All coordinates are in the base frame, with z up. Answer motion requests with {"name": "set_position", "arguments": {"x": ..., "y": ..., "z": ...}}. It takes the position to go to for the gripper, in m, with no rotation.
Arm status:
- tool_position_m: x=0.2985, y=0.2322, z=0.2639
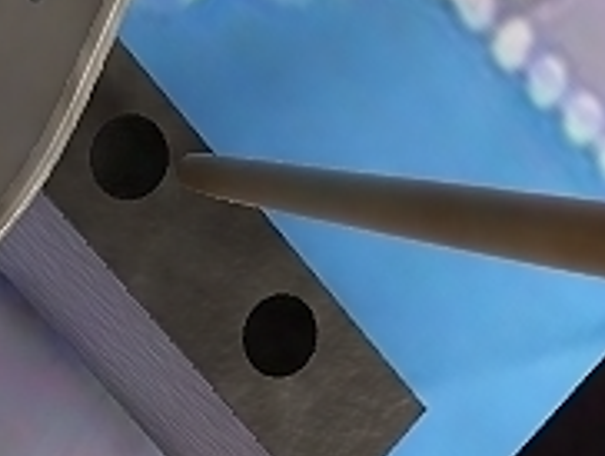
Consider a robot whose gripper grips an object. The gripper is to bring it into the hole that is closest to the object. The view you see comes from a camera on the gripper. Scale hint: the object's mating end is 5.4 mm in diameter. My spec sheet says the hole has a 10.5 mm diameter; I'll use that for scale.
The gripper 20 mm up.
{"name": "set_position", "arguments": {"x": 0.2985, "y": 0.2322, "z": 0.2839}}
